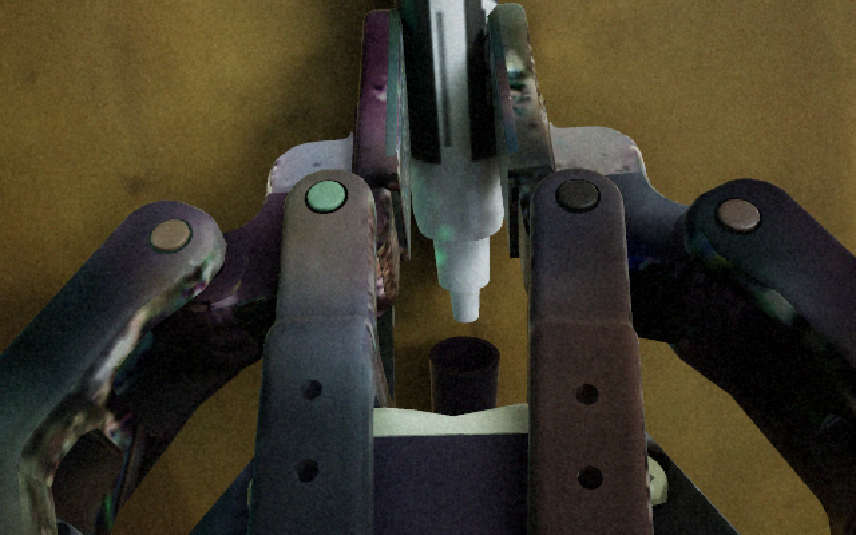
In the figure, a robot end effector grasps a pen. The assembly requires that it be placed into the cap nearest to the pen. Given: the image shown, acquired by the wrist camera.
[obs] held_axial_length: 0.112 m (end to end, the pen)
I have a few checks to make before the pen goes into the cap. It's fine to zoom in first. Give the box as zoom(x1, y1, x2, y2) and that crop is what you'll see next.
zoom(360, 140, 640, 420)
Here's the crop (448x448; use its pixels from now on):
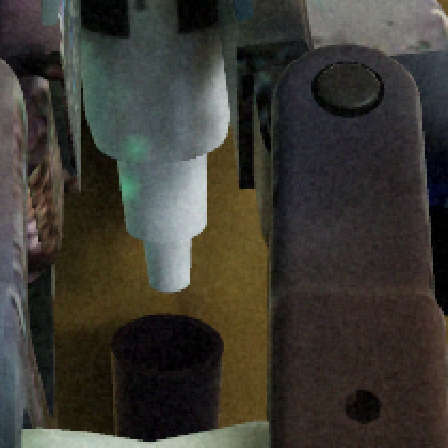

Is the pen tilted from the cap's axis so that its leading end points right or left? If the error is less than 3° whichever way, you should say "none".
Right

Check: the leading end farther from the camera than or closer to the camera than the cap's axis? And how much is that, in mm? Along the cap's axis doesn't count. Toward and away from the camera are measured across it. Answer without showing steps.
0.1 mm closer
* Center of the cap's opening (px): [167, 344]
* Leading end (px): [169, 281]
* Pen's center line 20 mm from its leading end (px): [160, 136]
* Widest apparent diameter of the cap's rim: 91 px
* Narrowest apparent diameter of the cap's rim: 51 px
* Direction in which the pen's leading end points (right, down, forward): [0.07, 0.88, 0.48]
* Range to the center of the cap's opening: 17.2 cm
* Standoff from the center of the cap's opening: 9.4 mm
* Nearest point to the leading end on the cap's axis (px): [168, 281]
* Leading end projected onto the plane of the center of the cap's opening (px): [168, 344]
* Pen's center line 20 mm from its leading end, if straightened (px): [171, 135]
